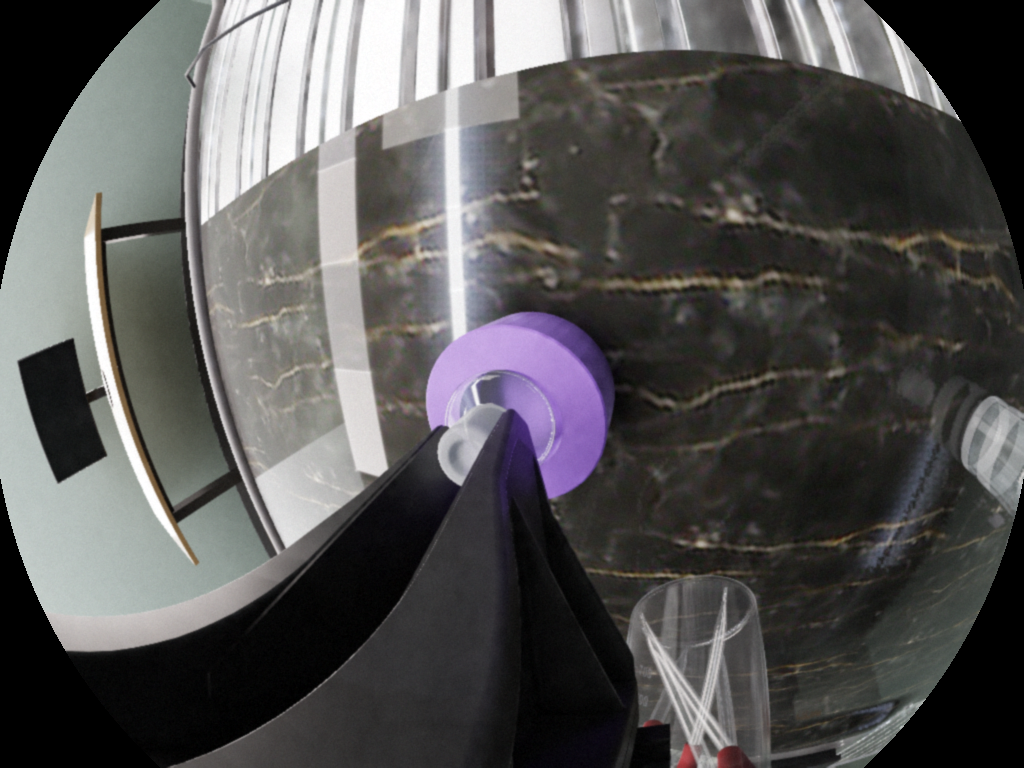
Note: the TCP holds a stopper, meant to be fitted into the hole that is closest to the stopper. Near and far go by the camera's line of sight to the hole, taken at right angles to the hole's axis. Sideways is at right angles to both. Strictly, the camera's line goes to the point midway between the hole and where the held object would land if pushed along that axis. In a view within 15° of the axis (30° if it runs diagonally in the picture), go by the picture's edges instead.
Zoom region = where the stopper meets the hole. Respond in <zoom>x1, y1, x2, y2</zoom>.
<zoom>420, 310, 610, 500</zoom>
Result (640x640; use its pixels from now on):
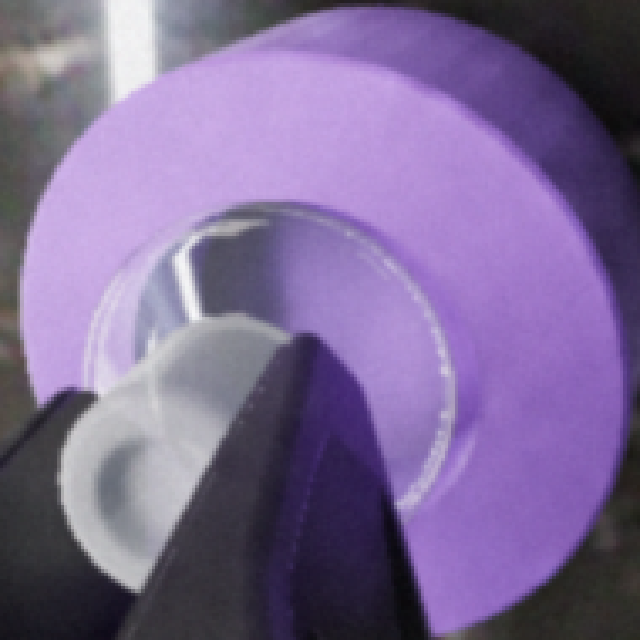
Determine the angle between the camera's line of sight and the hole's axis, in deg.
33
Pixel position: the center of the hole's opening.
(298, 379)
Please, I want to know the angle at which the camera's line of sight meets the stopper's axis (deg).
25
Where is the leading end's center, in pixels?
(273, 383)
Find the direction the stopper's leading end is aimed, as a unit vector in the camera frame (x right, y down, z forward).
[0.26, -0.21, 0.94]
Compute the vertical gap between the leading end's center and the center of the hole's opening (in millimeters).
4.2
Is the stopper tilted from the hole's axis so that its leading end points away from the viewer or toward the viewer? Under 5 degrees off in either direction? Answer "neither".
Away
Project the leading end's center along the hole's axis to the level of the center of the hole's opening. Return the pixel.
(288, 366)
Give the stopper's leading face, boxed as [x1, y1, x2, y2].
[102, 199, 458, 552]
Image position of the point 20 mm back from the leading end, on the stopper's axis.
(207, 455)
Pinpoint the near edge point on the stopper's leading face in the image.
(389, 246)
